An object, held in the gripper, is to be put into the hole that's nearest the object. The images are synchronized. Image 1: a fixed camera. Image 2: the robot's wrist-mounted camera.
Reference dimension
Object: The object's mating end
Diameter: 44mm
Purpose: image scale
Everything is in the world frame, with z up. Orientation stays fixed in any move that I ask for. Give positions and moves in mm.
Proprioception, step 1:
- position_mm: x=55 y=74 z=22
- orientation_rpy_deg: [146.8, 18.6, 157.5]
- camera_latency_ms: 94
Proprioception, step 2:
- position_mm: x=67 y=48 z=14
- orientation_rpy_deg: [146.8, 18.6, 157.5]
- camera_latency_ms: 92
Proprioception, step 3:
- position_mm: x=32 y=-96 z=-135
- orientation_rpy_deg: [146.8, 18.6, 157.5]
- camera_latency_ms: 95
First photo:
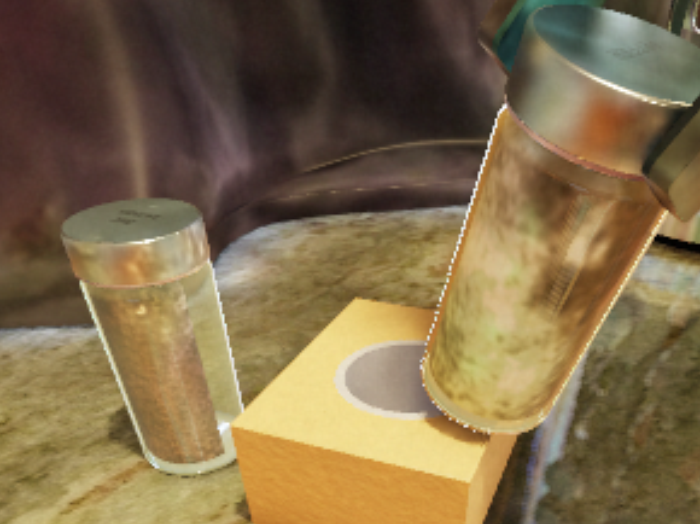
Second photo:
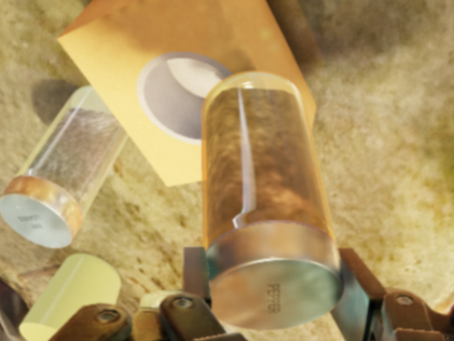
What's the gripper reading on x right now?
32 mm
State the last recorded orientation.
[146.8, 18.6, 157.5]
